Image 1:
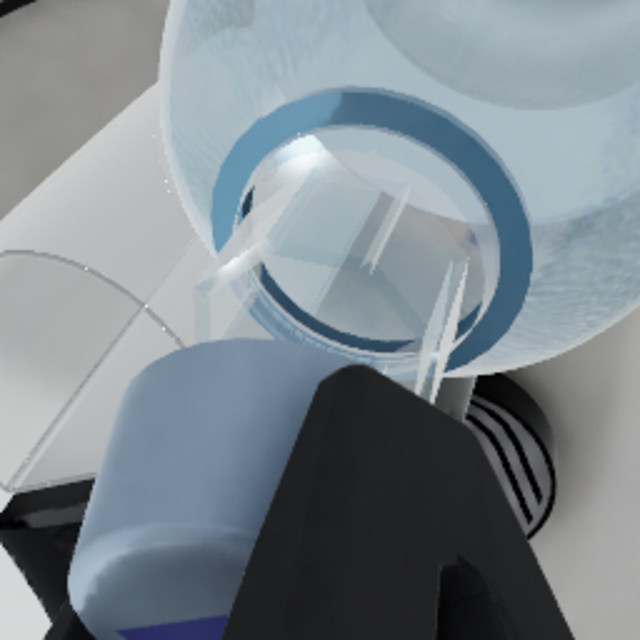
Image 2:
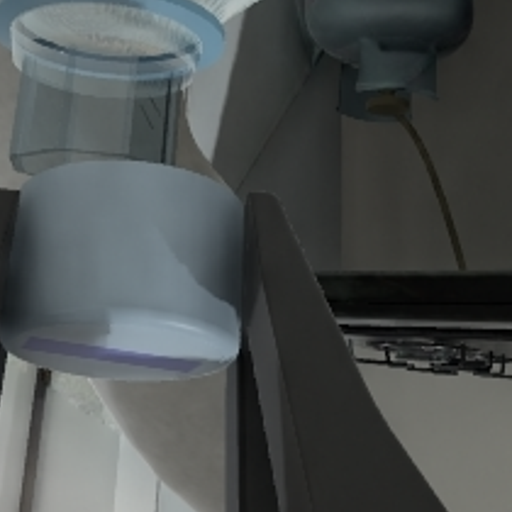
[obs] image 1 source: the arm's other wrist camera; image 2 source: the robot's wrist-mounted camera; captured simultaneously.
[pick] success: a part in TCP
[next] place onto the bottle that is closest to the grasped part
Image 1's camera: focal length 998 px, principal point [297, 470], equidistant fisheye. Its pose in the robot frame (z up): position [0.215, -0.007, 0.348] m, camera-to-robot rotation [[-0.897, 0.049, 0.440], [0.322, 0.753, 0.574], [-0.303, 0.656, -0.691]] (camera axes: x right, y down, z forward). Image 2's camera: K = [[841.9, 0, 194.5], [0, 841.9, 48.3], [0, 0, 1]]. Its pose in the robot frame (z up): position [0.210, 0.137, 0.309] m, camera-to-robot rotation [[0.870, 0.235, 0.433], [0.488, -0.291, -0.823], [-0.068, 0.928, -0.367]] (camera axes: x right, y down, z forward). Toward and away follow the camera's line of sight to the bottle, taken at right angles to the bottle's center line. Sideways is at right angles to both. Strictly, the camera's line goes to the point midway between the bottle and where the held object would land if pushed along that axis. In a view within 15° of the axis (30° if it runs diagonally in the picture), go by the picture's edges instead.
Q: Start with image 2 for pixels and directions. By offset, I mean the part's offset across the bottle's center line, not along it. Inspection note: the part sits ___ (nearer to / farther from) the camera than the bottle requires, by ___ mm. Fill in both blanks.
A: Nearer to, 4.4 mm

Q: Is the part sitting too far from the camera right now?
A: No

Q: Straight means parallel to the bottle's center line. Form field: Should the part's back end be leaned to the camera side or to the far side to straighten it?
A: The back end should be leaned 12.7° to the far side.

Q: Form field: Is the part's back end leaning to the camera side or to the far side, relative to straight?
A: The back end leans 12.7° to the camera side.

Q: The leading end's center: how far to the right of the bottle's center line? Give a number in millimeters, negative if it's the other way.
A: 5.5
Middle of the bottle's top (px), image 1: [310, 355]
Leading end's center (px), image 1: [278, 457]
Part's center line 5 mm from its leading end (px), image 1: [268, 505]
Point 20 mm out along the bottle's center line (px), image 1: [227, 519]
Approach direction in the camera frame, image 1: [0.30, -0.66, 0.69]
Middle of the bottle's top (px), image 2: [92, 171]
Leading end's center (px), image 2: [131, 211]
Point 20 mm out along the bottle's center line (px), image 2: [74, 330]
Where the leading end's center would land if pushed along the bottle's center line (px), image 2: [135, 167]
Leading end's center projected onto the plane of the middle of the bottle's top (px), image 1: [298, 416]
